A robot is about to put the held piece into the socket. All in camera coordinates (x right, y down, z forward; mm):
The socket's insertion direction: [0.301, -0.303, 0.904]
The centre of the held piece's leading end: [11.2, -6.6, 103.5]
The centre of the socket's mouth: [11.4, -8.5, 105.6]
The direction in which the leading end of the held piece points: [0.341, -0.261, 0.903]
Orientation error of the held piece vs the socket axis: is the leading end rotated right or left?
right

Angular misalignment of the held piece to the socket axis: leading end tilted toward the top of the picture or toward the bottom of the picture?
down

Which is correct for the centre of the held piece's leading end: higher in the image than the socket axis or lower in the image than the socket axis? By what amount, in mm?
1 mm lower

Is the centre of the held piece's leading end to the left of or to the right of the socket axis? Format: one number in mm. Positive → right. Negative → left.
1
